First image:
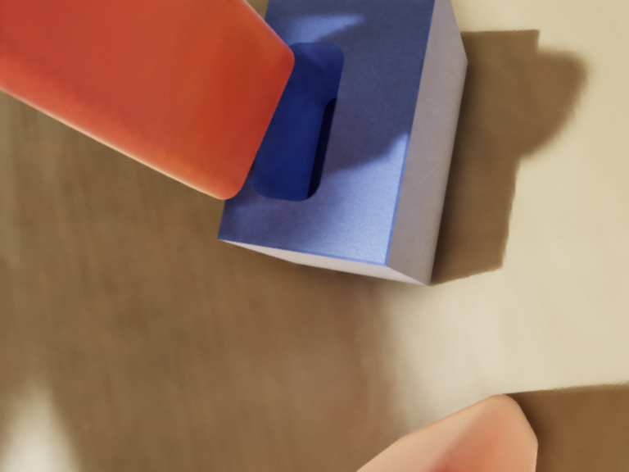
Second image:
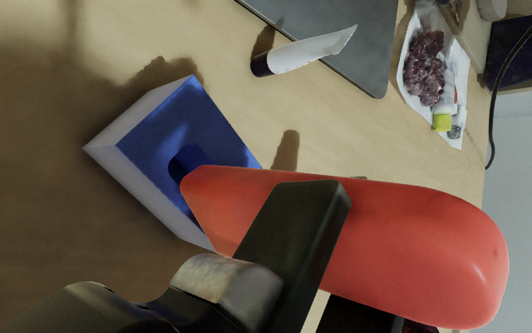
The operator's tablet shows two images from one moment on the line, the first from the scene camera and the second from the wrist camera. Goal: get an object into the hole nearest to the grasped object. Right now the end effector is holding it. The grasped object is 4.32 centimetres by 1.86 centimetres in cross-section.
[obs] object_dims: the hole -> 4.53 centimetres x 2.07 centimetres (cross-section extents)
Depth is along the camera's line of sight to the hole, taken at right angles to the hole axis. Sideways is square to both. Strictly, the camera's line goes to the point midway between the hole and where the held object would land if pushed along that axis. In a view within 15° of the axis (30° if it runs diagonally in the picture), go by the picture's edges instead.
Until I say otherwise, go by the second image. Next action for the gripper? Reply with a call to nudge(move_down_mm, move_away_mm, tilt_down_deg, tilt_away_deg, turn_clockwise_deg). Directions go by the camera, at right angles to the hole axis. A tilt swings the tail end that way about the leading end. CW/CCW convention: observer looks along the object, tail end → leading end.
nudge(-11.2, 1.6, 0, 1, -13)

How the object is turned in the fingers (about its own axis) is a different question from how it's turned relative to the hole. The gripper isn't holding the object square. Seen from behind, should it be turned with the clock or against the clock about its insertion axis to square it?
It should be turned against the clock.

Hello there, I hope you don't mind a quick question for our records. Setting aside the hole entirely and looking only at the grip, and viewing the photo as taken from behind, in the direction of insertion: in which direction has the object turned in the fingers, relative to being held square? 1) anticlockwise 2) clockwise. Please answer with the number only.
2
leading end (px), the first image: (240, 118)
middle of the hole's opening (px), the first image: (297, 119)
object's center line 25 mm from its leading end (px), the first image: (182, 75)
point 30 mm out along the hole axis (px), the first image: (241, 70)
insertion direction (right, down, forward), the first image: [0.39, 0.17, 0.90]
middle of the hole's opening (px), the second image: (207, 185)
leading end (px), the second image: (213, 210)
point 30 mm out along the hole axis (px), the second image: (245, 190)
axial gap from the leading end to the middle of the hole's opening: 11.7 mm
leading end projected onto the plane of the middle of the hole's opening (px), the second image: (200, 207)
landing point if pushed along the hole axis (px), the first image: (261, 134)
